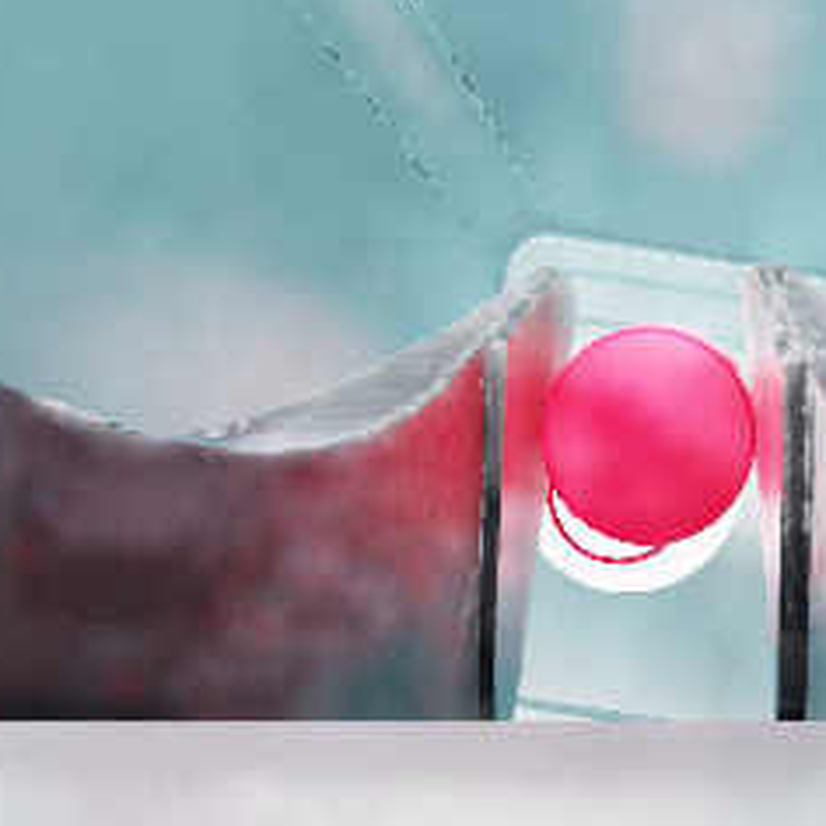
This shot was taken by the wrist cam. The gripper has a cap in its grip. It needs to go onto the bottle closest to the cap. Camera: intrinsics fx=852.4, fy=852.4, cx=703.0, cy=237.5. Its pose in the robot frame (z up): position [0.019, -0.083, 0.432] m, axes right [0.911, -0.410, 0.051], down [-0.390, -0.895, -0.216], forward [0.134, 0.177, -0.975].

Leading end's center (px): (655, 423)
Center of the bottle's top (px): (618, 489)
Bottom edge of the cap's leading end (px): (655, 526)
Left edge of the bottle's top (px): (553, 490)
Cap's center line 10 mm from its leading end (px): (649, 433)
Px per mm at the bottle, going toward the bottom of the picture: 5.4
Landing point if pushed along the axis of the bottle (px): (656, 424)
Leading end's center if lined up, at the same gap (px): (608, 506)
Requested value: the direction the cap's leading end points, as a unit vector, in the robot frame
[0.14, 0.10, -0.99]
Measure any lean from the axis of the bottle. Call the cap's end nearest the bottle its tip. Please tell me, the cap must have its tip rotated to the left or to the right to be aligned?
To the left.
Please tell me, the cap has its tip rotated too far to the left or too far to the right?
Too far to the right.
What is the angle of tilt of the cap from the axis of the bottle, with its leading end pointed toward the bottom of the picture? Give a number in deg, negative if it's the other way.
-8
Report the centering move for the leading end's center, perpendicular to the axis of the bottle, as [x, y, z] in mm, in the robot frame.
[-11.5, -8.4, 0.0]
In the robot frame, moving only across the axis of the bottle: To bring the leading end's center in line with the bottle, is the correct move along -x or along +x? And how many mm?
-x, 11.5 mm
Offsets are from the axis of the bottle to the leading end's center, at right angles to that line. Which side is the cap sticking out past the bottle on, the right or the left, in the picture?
right
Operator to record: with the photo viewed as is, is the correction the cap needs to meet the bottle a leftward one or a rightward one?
Leftward
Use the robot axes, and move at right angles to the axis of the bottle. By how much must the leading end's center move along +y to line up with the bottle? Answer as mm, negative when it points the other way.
-8.4
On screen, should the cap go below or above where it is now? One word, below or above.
below
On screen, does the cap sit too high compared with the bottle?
Yes
